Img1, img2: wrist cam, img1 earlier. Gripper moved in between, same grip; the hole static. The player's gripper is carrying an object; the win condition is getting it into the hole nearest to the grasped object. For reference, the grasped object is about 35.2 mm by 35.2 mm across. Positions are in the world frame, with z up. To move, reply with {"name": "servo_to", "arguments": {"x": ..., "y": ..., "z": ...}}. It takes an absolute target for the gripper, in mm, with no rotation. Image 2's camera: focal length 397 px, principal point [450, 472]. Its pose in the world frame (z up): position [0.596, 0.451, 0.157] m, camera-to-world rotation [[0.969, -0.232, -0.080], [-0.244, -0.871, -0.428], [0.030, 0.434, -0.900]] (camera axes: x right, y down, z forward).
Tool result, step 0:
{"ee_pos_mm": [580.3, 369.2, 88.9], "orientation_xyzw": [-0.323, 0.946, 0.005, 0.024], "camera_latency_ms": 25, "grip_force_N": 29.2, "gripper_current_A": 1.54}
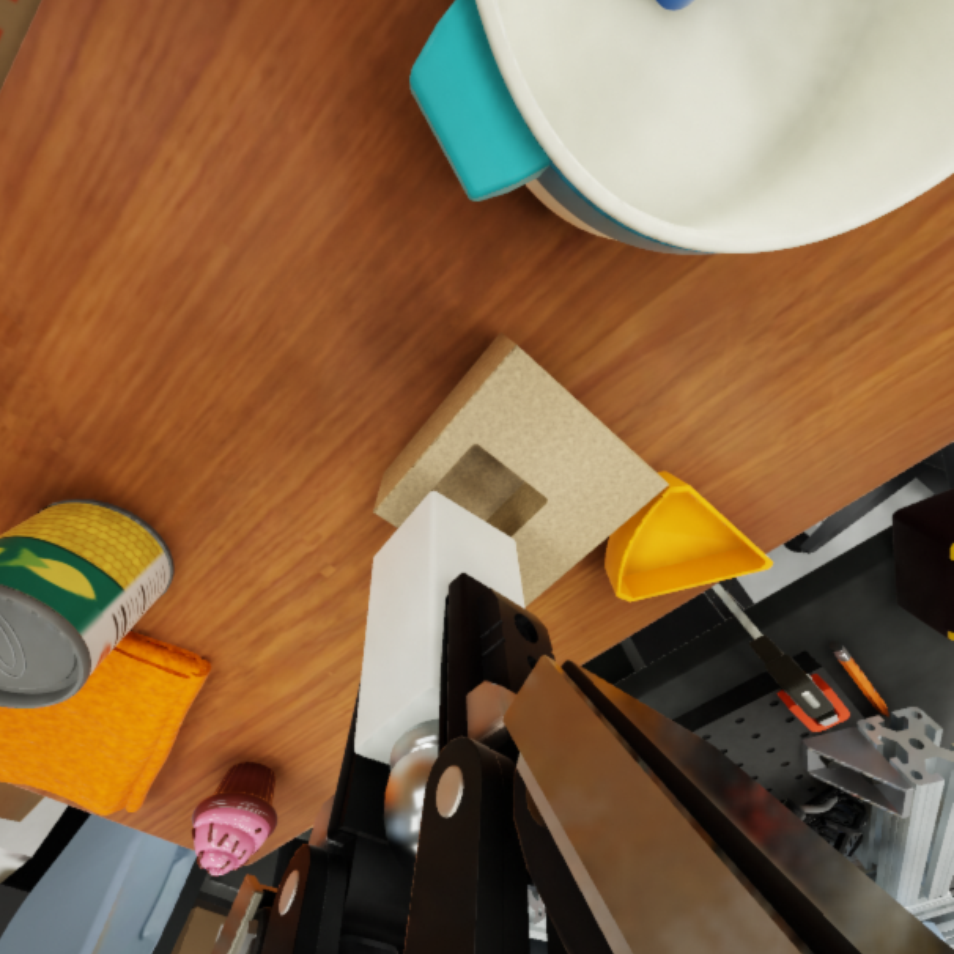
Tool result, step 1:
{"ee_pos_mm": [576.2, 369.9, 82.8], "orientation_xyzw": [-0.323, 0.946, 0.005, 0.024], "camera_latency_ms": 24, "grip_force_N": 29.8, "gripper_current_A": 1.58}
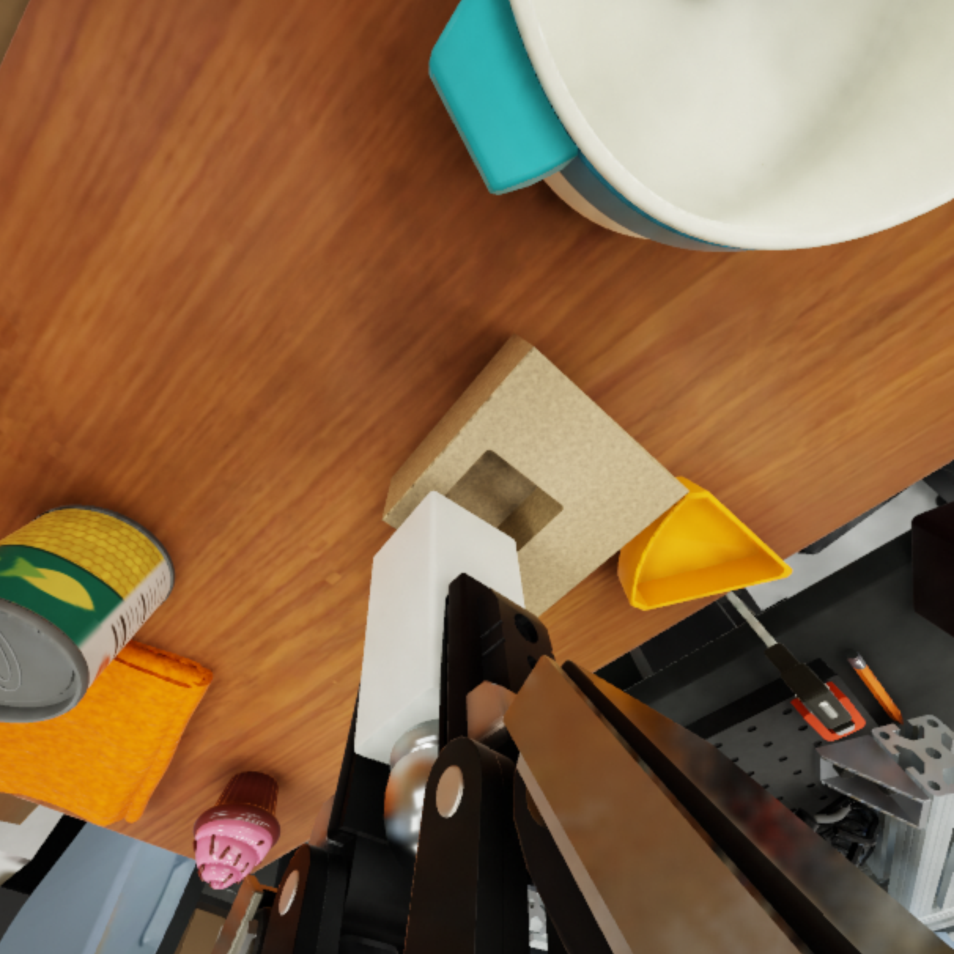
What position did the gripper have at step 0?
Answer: [580.3, 369.2, 88.9]
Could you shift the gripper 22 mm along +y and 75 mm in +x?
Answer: {"name": "servo_to", "arguments": {"x": 651.2, "y": 391.9, "z": 82.8}}
